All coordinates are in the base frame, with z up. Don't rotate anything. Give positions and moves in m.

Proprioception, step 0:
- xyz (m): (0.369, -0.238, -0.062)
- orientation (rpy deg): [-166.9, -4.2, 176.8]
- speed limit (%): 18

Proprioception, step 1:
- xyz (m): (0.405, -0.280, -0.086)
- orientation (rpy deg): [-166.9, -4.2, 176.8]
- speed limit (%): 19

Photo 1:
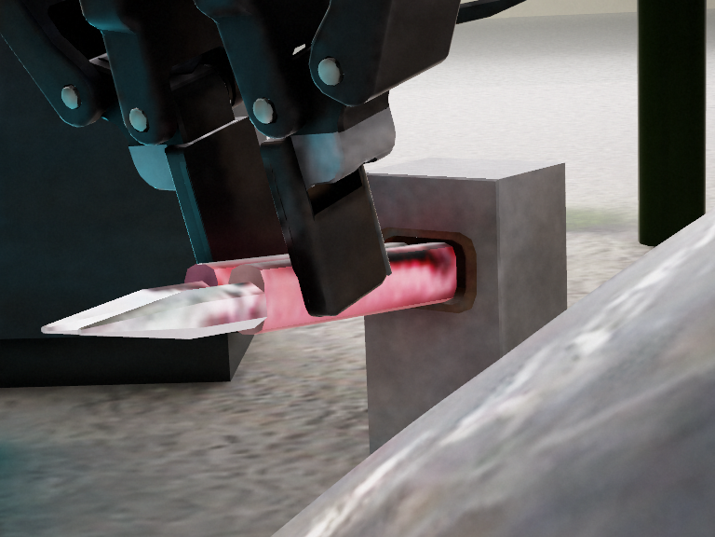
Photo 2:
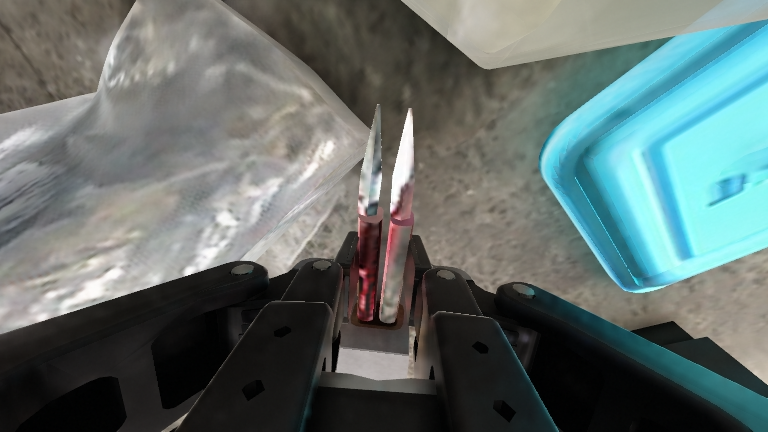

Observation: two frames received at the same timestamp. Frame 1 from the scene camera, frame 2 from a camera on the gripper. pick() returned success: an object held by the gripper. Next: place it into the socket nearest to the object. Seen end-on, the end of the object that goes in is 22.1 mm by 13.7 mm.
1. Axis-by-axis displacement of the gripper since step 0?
(0.036, -0.042, -0.024)

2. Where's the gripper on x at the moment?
0.405
